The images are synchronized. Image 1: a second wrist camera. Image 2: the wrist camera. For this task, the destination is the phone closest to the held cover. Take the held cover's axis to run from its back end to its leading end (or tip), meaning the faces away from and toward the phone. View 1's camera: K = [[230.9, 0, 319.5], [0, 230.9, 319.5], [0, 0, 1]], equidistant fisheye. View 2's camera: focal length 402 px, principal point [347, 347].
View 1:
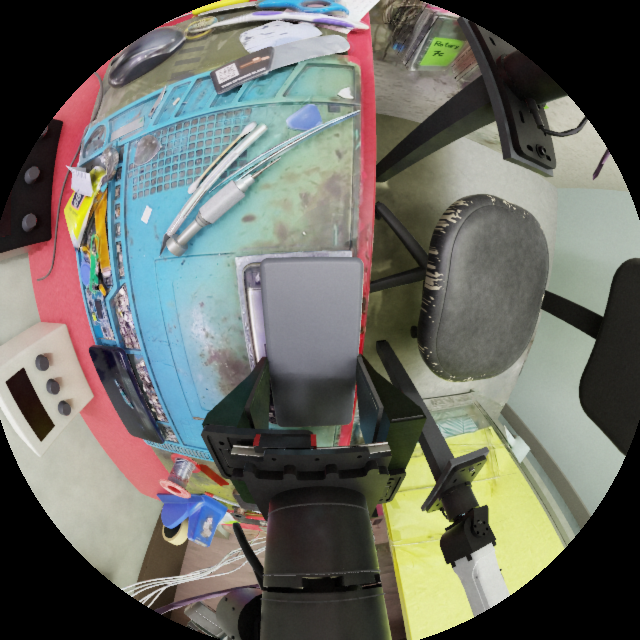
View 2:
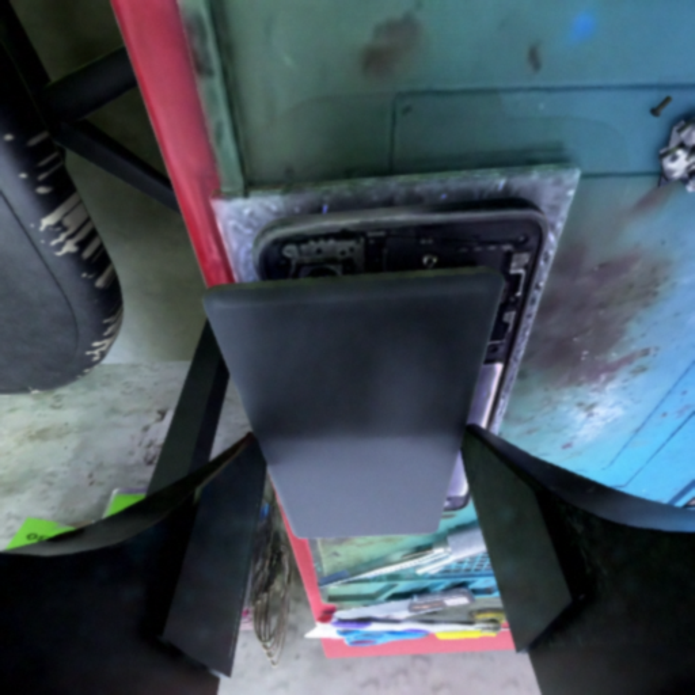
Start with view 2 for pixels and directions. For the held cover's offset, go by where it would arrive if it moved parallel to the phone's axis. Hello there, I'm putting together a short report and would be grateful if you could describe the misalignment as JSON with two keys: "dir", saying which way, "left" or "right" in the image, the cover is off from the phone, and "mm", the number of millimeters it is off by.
{"dir": "left", "mm": 14}
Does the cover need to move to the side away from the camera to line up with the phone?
Yes
